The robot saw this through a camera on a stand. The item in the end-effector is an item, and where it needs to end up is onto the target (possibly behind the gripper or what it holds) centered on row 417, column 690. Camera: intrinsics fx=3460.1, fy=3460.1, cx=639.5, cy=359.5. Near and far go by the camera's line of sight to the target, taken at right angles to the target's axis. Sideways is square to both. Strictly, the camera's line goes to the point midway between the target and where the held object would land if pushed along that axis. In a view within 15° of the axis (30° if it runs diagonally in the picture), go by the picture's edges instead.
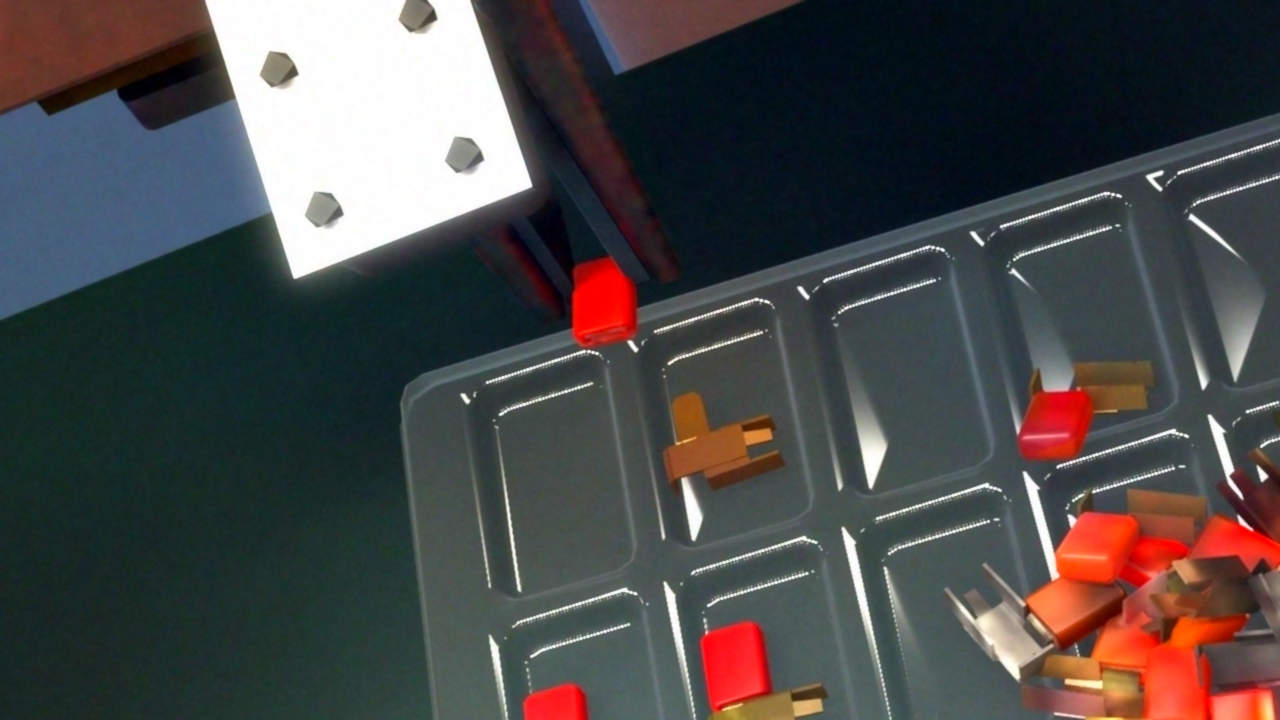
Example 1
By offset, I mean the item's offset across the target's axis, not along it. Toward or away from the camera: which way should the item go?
Toward the camera
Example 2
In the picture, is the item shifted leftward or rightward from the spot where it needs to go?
It's shifted leftward.
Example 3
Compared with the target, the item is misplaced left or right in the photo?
Left
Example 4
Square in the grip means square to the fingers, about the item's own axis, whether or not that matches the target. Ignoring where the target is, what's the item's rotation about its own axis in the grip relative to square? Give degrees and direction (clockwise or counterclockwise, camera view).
10° clockwise
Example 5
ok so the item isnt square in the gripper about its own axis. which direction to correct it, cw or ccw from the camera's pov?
ccw
